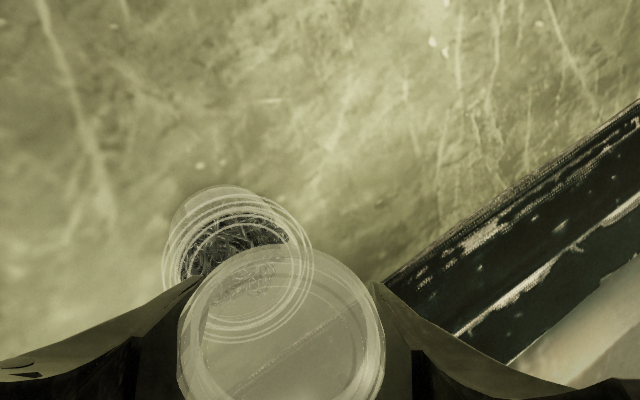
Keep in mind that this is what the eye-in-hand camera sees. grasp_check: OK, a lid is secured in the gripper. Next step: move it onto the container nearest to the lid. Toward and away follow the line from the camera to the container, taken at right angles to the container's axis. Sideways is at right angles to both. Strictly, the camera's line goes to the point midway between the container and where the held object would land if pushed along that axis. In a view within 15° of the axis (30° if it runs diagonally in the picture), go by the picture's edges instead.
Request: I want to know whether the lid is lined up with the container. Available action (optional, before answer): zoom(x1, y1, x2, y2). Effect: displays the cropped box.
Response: zoom(80, 50, 430, 400)
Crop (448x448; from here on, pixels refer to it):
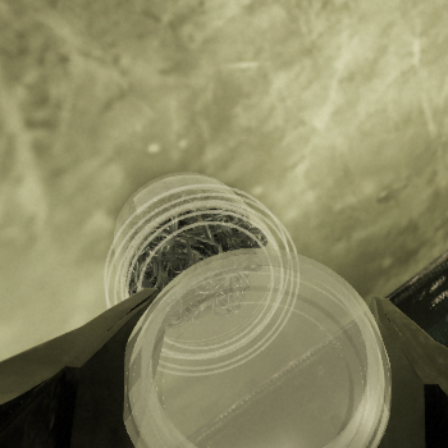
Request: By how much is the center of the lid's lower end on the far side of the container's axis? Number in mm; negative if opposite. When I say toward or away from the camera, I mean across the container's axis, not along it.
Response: 4.5
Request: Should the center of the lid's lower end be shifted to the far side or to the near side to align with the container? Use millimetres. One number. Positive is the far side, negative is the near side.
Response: -4.5
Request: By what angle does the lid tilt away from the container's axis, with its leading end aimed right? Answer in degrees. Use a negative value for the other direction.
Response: 17
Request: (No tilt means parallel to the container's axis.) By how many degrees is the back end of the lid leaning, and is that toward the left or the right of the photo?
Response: 17°, toward the left.
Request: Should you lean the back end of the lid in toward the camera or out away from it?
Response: away
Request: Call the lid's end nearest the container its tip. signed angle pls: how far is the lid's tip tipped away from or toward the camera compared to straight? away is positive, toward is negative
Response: +12°
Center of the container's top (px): (209, 287)
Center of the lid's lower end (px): (260, 368)
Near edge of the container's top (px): (173, 219)
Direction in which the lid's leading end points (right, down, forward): [-0.01, -0.16, 0.99]
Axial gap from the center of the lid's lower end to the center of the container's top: 42.7 mm
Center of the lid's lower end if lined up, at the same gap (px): (244, 358)
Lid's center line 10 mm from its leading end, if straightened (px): (272, 391)
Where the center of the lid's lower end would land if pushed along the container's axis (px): (221, 296)
